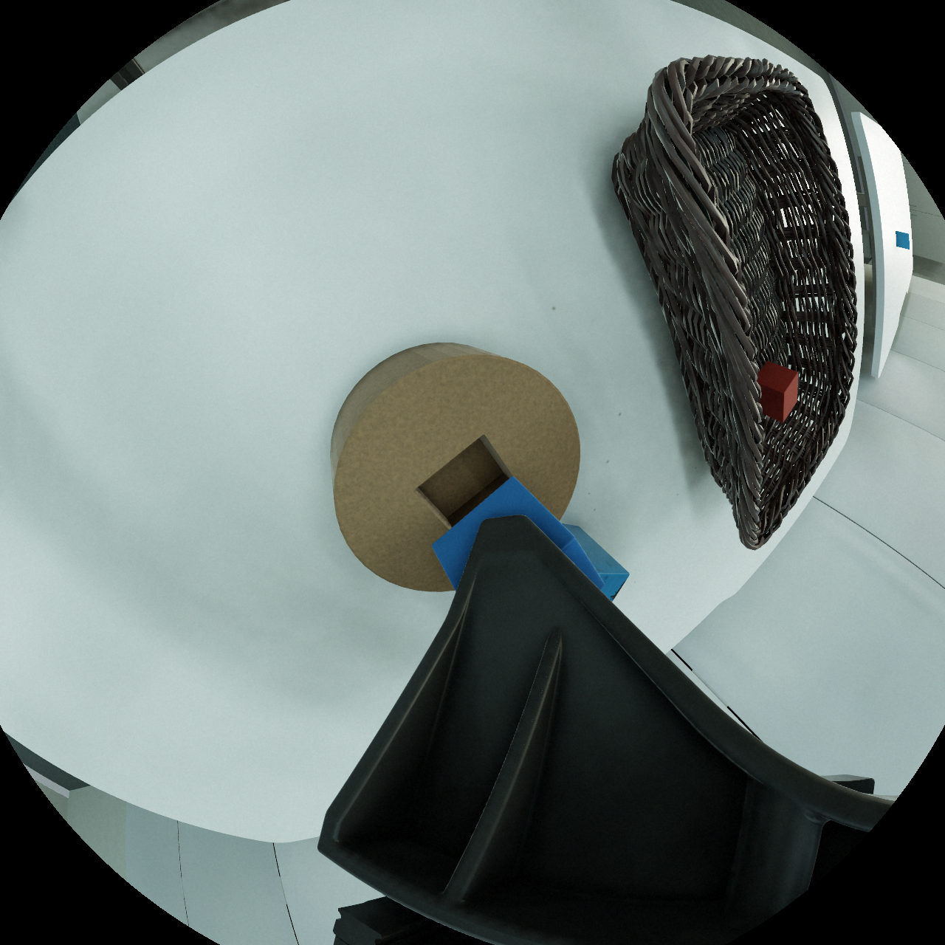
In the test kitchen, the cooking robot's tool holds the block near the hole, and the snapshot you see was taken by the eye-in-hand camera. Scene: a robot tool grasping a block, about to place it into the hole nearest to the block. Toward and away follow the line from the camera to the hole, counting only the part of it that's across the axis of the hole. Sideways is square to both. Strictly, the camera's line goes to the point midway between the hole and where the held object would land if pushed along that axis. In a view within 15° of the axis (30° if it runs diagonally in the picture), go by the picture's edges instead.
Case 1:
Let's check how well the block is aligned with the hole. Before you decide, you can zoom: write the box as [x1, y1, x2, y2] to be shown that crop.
[340, 400, 610, 670]
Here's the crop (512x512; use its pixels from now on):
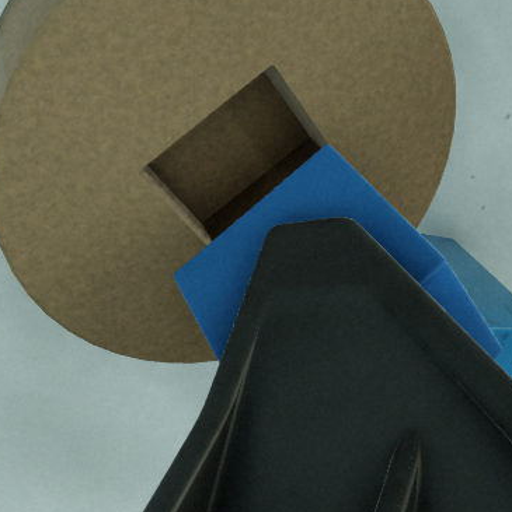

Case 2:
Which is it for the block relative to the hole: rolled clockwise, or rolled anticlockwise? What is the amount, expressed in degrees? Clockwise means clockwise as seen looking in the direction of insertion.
Anticlockwise, 2°

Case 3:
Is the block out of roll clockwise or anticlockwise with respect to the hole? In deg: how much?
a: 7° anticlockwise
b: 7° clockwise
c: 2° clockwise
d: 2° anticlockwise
d

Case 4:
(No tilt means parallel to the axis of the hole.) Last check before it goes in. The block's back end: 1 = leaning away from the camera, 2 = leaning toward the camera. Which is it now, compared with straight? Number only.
1

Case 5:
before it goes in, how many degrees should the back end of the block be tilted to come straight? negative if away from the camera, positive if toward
+5°

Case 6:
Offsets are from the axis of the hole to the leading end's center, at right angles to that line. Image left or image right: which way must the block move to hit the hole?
Image right

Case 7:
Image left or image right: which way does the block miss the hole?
Image left

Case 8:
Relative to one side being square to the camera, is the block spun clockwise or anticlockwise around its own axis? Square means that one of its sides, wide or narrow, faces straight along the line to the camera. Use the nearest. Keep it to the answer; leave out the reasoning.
Anticlockwise
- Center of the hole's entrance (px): (249, 172)
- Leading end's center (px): (296, 257)
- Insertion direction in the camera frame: [-0.37, -0.42, 0.83]
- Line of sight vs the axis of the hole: 36°
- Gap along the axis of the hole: 27 mm
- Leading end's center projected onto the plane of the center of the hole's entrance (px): (235, 178)
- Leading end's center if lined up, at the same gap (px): (311, 250)
